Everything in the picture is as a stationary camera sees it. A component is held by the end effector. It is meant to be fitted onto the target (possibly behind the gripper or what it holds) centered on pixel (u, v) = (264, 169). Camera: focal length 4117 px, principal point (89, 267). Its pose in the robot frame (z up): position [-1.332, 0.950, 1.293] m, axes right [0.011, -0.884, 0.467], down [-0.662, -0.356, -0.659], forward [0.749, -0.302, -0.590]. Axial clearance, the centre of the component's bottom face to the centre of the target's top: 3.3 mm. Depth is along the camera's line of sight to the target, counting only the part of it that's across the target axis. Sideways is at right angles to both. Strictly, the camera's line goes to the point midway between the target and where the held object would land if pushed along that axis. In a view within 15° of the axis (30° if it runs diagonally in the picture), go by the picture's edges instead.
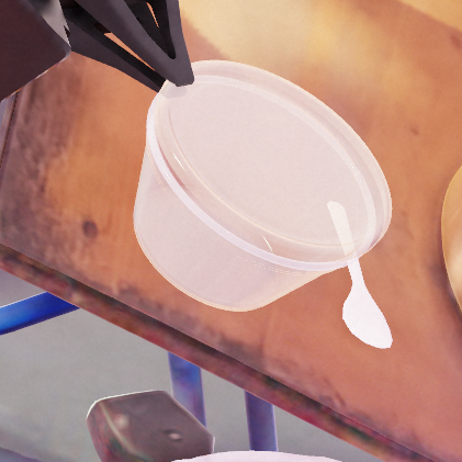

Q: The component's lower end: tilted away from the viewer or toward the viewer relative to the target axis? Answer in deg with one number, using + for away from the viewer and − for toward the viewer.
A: 0

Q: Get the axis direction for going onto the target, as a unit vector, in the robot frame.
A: [0.00, 0.00, -1.00]

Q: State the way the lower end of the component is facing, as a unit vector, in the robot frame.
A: [-0.01, -0.01, -1.00]

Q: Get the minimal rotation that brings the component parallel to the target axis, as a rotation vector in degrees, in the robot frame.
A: [0, -1, 0]

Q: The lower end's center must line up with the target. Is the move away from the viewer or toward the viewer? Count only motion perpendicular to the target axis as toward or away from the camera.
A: Toward

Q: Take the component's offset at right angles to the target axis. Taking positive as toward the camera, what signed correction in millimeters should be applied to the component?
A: +2.2 mm

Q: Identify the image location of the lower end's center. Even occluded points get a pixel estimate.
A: (270, 164)

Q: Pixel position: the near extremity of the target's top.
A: (220, 229)

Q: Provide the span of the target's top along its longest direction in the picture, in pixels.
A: 261

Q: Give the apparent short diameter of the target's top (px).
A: 144

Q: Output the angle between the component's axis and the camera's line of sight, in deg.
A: 57

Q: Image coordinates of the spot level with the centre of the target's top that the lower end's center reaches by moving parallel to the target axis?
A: (267, 168)

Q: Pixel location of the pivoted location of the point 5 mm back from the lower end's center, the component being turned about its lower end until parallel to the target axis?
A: (274, 158)

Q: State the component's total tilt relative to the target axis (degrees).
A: 1
